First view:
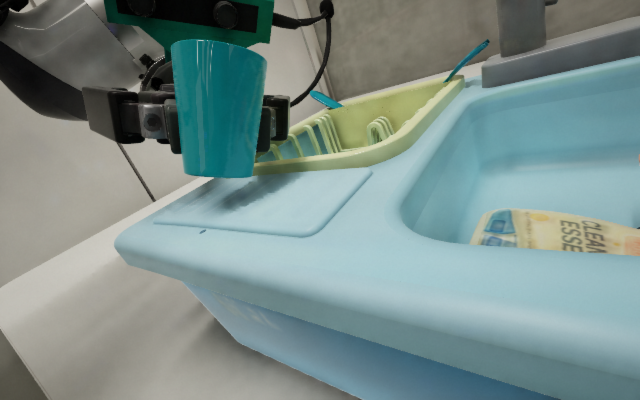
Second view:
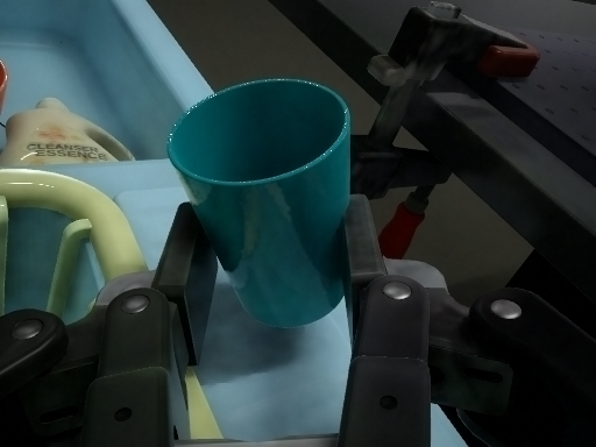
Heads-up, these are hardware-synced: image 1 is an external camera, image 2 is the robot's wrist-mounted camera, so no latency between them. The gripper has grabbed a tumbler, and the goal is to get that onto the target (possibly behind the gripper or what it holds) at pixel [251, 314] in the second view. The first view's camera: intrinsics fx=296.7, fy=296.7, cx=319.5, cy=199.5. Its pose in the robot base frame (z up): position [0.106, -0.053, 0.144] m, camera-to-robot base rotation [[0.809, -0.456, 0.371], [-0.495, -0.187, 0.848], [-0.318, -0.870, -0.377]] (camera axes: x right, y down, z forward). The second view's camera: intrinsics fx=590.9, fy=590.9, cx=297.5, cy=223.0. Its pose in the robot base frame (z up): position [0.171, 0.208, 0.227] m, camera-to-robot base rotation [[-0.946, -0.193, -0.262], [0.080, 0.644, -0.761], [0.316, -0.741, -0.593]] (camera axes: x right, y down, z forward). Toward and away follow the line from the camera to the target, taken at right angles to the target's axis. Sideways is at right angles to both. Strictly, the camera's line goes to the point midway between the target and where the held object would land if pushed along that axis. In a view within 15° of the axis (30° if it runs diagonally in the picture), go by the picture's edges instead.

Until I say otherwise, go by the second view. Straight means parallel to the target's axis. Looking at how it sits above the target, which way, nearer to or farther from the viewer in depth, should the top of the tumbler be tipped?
Away from the viewer
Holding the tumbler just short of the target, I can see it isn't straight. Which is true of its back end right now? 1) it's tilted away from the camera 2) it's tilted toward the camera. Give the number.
2
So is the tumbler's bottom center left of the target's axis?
No
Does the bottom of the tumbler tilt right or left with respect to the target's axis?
Right
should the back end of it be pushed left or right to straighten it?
right
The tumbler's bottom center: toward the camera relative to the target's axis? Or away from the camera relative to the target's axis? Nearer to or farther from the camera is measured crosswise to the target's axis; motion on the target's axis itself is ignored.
Away
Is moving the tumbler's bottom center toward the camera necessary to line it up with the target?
Yes
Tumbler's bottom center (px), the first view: [219, 175]
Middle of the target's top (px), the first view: [246, 194]
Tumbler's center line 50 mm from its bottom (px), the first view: [221, 64]
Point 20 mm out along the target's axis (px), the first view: [229, 158]
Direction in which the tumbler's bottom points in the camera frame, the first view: [-0.07, 0.99, 0.14]
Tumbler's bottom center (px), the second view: [293, 284]
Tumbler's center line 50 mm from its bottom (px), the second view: [259, 137]
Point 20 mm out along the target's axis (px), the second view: [271, 266]
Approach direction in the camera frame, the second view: [-0.32, 0.74, 0.59]
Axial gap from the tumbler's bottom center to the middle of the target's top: 14.6 mm
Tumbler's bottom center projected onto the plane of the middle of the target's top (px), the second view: [277, 318]
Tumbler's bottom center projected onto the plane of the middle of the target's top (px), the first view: [232, 201]
